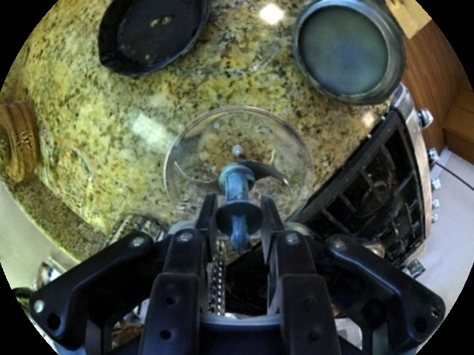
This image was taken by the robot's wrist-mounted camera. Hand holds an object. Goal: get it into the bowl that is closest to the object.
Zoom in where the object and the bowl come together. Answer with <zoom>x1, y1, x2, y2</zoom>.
<zoom>100, 60, 390, 350</zoom>
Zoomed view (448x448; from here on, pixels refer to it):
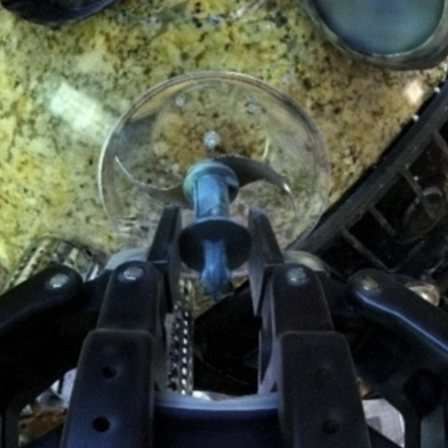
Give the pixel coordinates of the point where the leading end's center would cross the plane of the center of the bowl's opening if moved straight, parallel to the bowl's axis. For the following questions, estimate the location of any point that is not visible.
[210, 179]
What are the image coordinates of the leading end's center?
[210, 179]
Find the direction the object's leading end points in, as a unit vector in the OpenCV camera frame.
[0.00, -0.47, 0.88]
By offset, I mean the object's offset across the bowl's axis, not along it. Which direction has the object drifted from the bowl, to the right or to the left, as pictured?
It has drifted to the left.
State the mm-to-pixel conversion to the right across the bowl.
1.8
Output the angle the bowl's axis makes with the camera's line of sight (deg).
31°
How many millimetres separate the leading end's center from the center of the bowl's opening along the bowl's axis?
0.7 mm
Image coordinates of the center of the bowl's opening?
[215, 196]
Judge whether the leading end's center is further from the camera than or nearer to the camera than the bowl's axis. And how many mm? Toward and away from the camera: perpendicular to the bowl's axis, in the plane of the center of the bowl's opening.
Nearer, 10.9 mm
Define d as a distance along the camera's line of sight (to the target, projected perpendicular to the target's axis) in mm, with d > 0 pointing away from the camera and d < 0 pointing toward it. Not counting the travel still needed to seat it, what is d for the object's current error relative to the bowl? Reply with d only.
-10.9
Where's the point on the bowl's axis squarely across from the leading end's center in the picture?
[215, 196]
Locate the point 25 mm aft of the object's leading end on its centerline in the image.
[210, 204]
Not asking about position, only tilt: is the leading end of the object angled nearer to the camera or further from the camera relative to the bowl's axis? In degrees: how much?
0°
